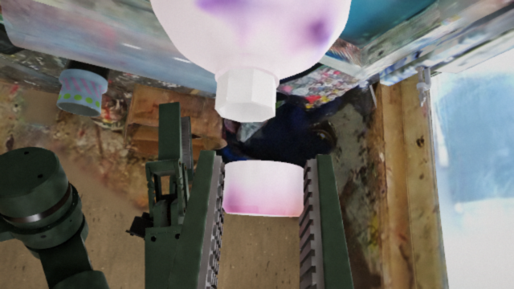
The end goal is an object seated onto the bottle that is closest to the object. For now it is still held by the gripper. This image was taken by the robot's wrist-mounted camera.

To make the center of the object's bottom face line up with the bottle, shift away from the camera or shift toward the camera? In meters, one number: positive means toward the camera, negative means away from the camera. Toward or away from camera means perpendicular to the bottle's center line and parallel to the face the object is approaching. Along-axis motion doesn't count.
-0.001

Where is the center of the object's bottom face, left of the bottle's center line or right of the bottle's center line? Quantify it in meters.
0.008 m right

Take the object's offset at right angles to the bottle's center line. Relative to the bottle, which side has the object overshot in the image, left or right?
Right
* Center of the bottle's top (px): [245, 112]
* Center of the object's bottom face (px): [264, 168]
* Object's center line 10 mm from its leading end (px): [263, 197]
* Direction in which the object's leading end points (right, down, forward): [0.05, -0.96, 0.26]
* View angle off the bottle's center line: 68.8 degrees
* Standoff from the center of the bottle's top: 0.021 m
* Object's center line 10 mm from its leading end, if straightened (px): [262, 197]
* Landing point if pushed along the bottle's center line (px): [266, 113]
